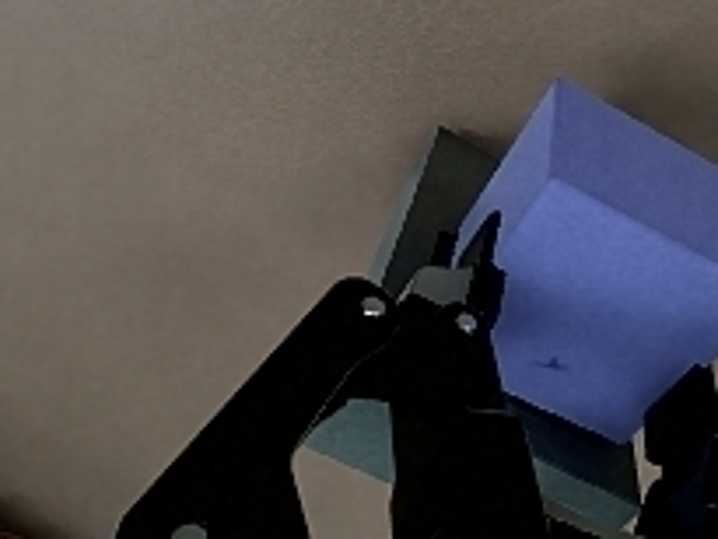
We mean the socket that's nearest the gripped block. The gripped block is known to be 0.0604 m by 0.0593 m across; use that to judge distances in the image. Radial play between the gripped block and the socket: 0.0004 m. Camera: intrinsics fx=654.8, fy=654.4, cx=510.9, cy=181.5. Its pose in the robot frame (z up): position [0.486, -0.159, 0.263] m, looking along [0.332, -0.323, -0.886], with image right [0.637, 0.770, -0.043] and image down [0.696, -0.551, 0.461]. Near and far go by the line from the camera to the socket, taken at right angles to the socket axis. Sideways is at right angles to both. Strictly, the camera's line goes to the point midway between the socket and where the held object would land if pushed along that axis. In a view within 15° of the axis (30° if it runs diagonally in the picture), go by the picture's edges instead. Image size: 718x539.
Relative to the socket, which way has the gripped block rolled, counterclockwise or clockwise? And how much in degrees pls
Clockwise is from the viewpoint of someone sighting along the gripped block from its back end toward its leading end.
0 degrees
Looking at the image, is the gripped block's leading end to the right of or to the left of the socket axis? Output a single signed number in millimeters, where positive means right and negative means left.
+4
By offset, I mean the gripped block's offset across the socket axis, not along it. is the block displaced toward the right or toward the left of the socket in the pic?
toward the right
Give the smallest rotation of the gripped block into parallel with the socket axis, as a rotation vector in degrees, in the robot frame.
[-4, -1, -3]
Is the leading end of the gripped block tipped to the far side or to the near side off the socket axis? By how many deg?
far side, 5 degrees
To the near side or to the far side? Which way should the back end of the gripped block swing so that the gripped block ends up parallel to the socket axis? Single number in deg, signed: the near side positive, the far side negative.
-5
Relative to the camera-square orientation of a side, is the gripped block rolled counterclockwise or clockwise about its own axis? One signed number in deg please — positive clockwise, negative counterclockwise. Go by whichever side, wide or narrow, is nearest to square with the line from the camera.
-23
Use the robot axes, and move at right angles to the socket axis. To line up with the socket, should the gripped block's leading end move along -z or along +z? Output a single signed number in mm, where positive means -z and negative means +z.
+1
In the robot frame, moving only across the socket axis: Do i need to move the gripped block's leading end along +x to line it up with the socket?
no
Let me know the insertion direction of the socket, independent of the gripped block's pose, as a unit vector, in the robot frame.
[0.32, -0.95, 0.00]
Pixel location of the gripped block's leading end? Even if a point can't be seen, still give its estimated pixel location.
(533, 326)
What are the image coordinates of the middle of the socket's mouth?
(514, 327)
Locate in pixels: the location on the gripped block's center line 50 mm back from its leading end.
(629, 208)
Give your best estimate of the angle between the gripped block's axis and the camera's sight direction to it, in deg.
52 degrees
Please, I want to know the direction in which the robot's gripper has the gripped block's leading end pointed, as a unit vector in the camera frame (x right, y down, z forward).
[-0.49, 0.73, 0.48]
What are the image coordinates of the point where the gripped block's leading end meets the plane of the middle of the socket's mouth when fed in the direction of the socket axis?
(526, 335)
